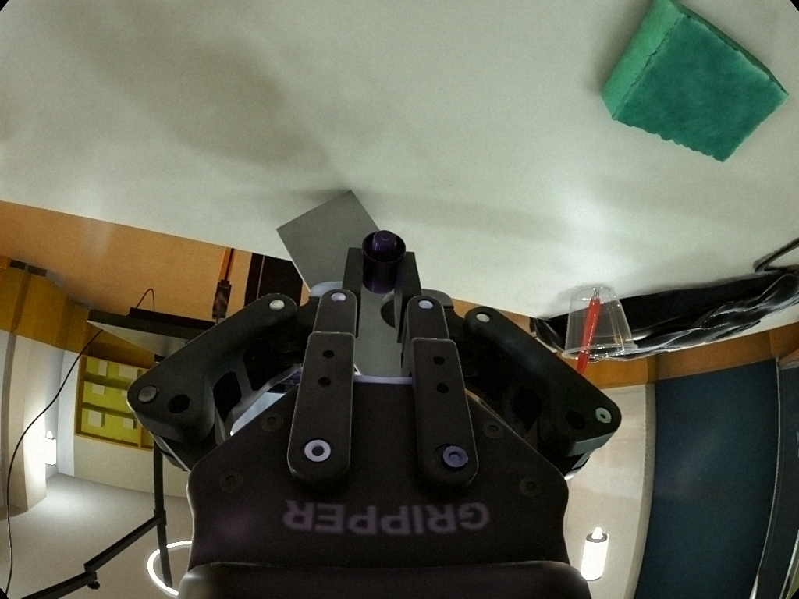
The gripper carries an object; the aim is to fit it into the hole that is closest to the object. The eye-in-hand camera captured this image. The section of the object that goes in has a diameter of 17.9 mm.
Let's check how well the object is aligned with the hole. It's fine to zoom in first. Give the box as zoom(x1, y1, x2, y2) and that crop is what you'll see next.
zoom(320, 240, 450, 370)
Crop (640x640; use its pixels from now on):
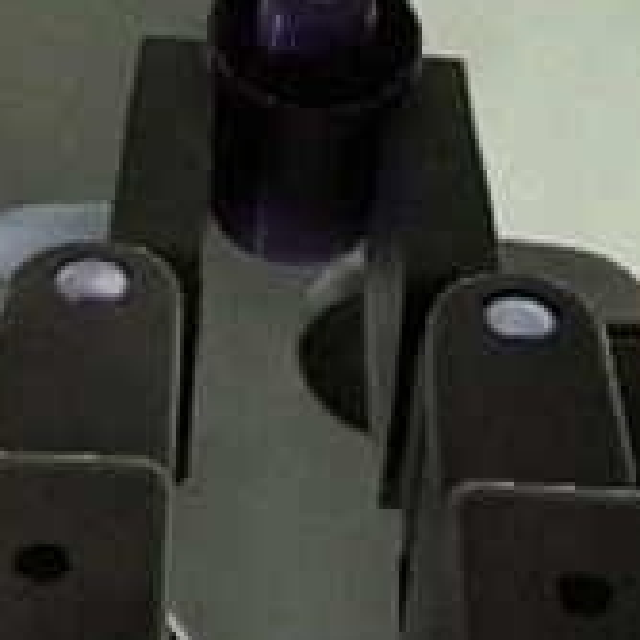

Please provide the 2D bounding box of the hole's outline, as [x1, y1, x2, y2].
[295, 246, 491, 437]

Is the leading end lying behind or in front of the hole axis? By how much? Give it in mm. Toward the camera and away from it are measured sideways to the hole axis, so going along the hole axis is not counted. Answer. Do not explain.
Behind, 2.9 mm

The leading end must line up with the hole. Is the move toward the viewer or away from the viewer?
Toward

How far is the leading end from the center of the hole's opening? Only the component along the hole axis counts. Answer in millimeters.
31.1 mm

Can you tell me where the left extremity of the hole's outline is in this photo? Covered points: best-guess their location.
(297, 320)

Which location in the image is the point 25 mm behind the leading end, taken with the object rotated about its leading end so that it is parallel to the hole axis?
(302, 93)

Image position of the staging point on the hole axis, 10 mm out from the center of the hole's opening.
(402, 316)

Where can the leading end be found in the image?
(292, 197)

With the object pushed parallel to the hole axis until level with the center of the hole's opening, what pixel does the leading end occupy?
(284, 292)

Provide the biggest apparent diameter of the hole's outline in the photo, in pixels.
197 px

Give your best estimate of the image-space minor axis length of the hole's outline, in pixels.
189 px

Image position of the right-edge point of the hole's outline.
(490, 360)

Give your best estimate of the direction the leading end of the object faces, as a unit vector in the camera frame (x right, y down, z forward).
[-0.13, 0.55, 0.83]

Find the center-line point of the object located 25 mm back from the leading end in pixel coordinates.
(316, 20)

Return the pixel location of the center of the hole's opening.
(394, 340)

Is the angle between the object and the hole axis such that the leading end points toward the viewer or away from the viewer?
Toward

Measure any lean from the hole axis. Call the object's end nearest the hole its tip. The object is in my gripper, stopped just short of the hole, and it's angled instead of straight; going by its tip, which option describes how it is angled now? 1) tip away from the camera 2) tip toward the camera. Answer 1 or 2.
2
